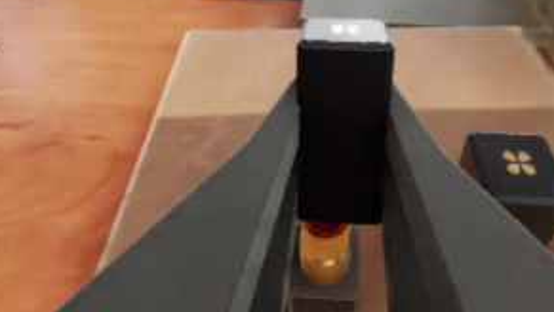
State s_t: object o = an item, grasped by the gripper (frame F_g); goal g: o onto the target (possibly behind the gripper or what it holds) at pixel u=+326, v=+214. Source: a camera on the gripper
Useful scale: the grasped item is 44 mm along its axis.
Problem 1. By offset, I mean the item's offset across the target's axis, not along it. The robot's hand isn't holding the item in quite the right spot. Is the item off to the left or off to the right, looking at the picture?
It's off to the right.
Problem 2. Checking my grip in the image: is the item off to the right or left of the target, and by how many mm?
Right, 3.2 mm
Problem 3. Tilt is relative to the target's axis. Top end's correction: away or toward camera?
toward
